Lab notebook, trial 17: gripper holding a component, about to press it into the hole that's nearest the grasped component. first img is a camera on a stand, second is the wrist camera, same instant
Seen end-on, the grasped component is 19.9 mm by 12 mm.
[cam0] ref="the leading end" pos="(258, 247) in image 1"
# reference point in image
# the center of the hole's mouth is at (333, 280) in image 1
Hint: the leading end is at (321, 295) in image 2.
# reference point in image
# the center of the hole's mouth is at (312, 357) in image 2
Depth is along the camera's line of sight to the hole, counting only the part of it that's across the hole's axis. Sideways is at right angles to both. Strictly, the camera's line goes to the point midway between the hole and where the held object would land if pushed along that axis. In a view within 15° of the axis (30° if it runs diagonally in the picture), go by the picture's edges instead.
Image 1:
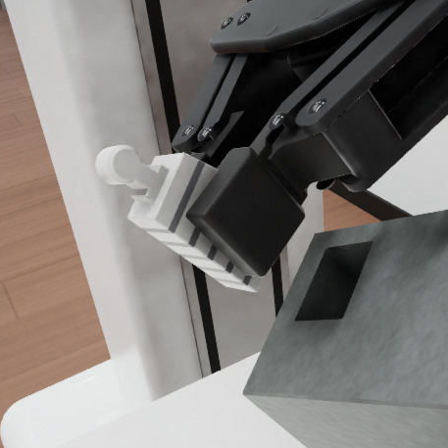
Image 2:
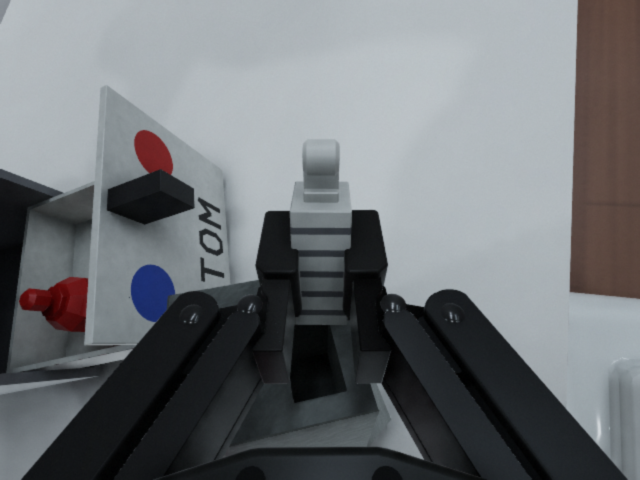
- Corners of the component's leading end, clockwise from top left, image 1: (259, 206), (293, 206), (257, 293), (225, 286)
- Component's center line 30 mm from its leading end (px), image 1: (145, 180)
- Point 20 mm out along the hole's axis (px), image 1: (283, 225)
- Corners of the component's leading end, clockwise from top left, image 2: (300, 270), (343, 271), (347, 326), (294, 325)
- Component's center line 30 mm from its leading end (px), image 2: (321, 185)
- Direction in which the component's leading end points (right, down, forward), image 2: [0.00, 0.83, 0.55]
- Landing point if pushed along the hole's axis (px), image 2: (321, 334)
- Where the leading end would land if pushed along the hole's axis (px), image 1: (311, 302)
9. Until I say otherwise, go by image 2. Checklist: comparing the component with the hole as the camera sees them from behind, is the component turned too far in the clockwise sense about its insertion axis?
Yes
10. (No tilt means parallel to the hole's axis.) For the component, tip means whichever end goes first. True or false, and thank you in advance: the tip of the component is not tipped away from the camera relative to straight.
True
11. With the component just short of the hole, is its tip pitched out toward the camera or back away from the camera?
Out toward the camera
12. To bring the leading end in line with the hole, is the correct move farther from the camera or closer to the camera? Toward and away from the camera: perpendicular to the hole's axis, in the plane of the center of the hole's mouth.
Closer
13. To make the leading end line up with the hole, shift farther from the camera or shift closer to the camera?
Closer
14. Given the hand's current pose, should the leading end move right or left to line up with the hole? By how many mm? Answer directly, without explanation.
Left, 2.9 mm
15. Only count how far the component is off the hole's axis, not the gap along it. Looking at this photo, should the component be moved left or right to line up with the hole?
It should be moved left.
